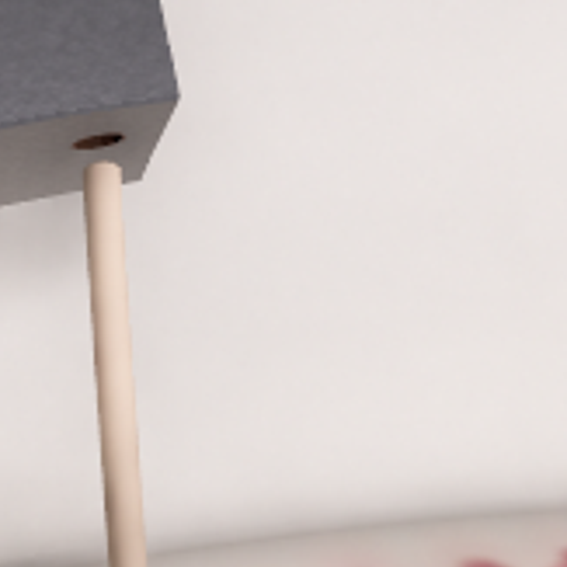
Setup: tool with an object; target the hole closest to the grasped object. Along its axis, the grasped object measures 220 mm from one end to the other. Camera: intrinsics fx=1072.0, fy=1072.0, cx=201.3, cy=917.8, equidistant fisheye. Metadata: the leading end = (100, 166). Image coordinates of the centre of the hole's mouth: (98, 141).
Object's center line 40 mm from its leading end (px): (123, 508)
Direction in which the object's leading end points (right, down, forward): [-0.06, -0.94, -0.33]
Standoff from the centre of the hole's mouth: 3.1 mm
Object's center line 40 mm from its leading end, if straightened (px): (166, 502)
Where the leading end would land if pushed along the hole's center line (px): (95, 141)

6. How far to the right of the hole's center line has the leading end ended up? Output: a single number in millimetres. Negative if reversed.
-0.3

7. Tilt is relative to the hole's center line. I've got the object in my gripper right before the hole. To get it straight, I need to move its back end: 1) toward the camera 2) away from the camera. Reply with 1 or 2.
2

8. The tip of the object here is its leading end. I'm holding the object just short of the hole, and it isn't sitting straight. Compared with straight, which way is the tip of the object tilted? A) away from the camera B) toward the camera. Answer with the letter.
A
